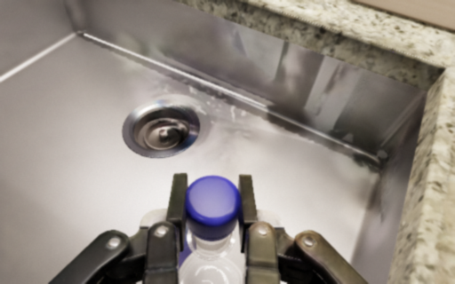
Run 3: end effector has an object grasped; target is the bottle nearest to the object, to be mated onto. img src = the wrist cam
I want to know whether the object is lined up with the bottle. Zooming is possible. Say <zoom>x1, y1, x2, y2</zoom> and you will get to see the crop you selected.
<zoom>150, 180, 250, 280</zoom>
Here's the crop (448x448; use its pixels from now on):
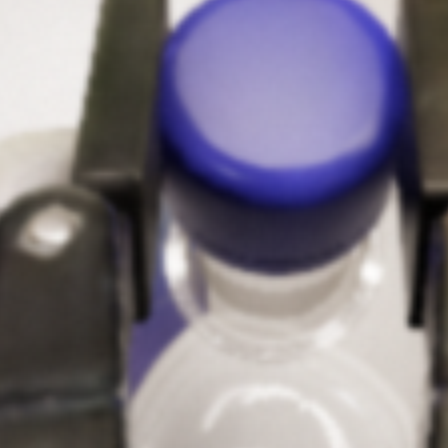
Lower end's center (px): x=278, y=162
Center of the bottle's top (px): x=277, y=191
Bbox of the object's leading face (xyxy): [160, 60, 394, 276]
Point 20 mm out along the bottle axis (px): x=278, y=124
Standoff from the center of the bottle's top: 2.3 mm
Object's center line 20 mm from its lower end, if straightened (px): x=279, y=92
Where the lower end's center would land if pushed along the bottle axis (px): x=278, y=169

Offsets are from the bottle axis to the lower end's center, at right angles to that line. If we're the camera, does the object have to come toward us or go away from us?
toward us

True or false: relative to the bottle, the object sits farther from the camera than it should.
True
